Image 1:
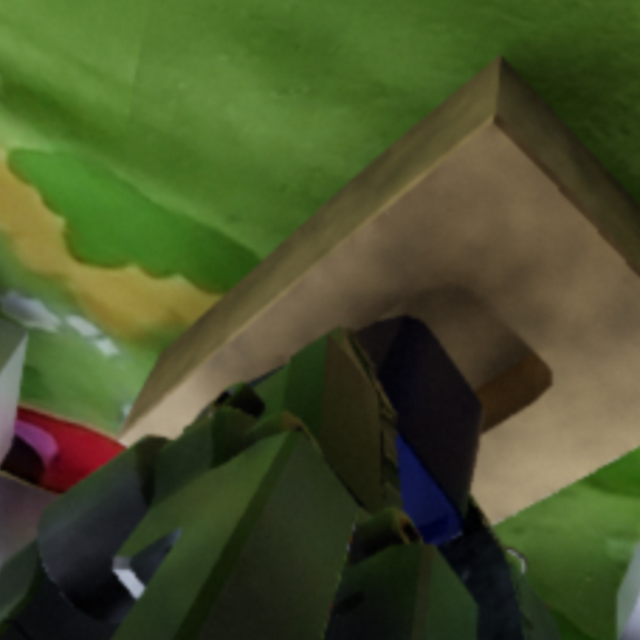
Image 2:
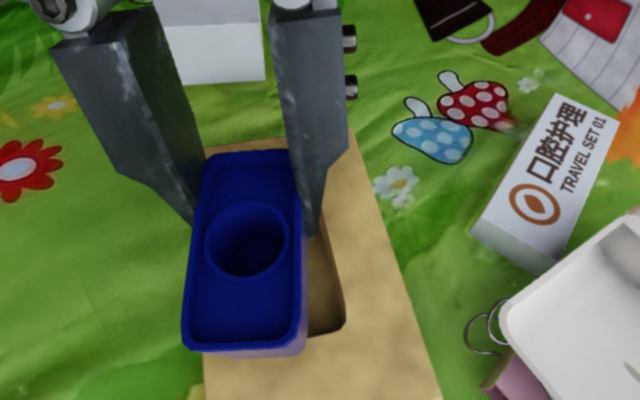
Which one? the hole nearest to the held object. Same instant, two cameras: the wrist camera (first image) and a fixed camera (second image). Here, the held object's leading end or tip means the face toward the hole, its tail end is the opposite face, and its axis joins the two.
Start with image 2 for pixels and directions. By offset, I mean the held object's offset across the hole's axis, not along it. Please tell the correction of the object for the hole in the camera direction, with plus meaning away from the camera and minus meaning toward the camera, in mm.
+5.4 mm
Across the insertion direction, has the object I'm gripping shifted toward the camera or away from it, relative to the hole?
It has shifted toward the camera.
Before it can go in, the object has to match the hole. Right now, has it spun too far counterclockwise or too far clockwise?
clockwise
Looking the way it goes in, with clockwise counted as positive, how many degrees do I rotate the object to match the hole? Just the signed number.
-10.3
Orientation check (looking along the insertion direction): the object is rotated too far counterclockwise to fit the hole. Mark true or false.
False
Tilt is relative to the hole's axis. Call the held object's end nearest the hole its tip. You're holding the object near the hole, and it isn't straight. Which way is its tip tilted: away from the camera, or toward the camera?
away
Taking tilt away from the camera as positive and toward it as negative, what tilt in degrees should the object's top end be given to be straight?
+1.8°
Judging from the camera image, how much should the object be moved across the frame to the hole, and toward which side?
6.5 mm toward the right
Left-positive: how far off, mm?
6.5 mm
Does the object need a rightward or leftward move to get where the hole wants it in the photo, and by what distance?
Rightward, 6.5 mm
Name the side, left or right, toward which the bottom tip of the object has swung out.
right
